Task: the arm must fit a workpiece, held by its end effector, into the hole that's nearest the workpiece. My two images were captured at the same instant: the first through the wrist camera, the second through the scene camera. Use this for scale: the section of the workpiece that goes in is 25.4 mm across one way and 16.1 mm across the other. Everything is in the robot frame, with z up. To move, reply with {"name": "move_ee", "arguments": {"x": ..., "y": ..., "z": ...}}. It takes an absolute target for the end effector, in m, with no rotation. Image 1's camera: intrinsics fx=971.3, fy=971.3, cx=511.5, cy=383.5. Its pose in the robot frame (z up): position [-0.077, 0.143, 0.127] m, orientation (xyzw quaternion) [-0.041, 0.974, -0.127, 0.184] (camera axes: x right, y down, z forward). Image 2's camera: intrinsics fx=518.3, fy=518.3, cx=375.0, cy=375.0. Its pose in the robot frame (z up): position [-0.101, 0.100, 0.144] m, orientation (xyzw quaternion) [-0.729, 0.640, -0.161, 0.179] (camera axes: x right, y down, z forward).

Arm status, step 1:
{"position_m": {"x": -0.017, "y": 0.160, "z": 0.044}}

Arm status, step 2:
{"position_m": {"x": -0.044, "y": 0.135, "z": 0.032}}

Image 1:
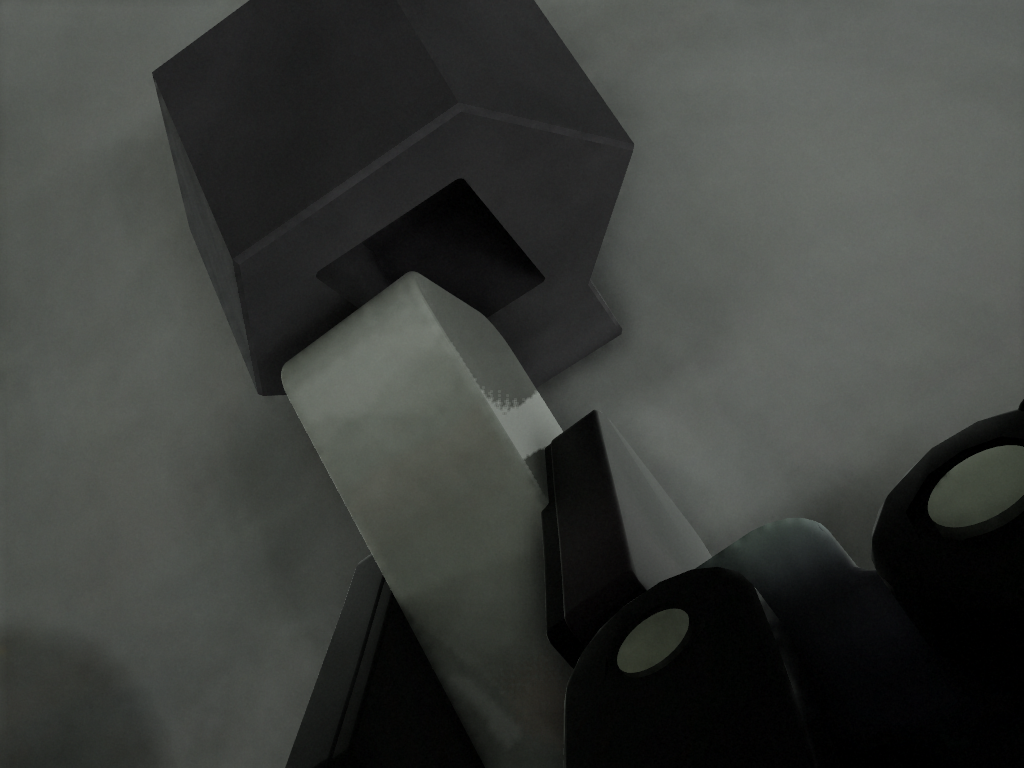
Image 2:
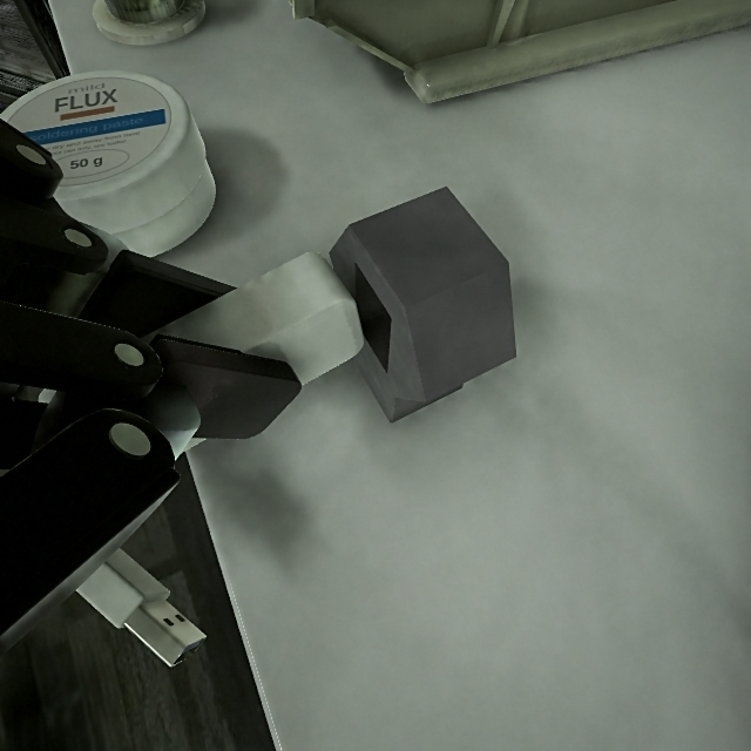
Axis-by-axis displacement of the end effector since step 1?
{"x": -0.027, "y": -0.025, "z": -0.012}
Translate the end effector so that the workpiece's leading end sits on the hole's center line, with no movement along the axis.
{"name": "move_ee", "arguments": {"x": -0.050, "y": 0.131, "z": 0.030}}
